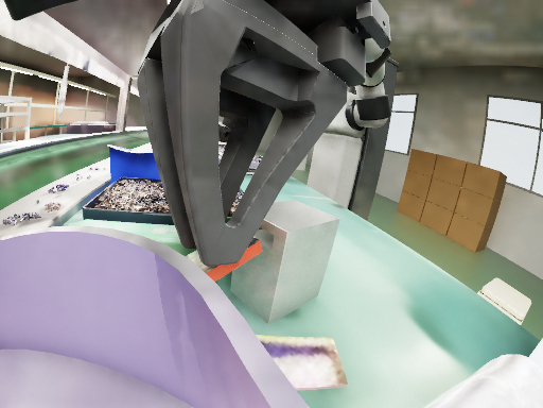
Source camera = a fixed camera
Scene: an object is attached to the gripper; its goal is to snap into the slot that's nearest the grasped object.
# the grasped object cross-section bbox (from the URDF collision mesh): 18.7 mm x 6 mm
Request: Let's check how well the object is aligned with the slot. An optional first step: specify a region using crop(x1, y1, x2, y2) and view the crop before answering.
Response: crop(170, 180, 290, 300)
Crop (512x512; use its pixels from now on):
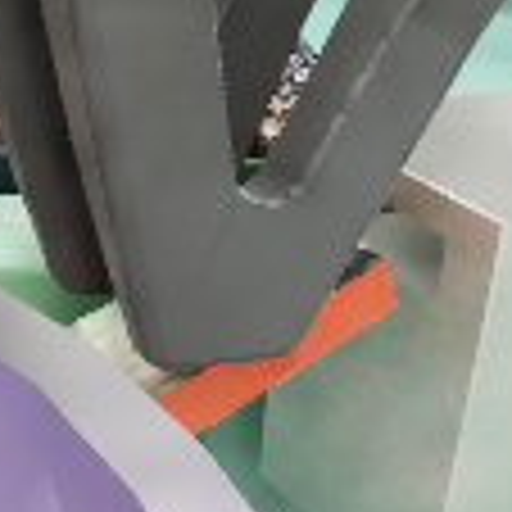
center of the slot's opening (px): (374, 231)
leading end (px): (335, 256)
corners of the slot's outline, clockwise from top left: (320, 165), (447, 237), (435, 303), (312, 225)
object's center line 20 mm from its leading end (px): (171, 352)
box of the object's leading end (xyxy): [277, 210, 400, 307]
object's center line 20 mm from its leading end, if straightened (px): (162, 294)
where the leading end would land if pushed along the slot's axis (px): (361, 250)
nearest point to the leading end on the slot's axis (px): (348, 236)
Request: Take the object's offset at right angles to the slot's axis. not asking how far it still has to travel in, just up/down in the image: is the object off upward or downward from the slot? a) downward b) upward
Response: a
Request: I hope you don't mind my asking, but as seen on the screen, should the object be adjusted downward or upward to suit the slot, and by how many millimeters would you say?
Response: Upward, 1.6 mm
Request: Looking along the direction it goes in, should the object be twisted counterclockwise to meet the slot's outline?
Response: No.
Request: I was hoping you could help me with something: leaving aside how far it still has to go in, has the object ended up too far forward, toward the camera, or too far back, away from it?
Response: back
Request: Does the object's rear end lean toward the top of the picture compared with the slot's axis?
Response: no
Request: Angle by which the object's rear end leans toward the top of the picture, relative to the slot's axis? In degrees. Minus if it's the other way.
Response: -16
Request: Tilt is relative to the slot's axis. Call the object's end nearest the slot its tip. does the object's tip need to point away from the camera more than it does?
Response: yes
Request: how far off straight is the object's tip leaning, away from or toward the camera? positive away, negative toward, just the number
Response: -9°
